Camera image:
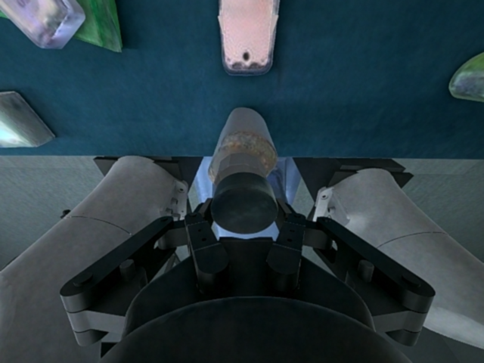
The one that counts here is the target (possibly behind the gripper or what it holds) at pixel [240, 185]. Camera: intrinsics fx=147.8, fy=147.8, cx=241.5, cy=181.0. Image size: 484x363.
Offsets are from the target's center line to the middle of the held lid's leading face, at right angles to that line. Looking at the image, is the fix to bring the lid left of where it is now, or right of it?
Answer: The fix is to bring it left.
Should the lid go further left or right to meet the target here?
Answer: left
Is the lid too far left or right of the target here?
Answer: right
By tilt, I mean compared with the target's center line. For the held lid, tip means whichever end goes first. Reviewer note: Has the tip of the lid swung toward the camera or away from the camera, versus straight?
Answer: The tip has swung 4.4° away from the camera.
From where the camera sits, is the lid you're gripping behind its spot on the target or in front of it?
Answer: Behind
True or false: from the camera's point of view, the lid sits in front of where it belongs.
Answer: False
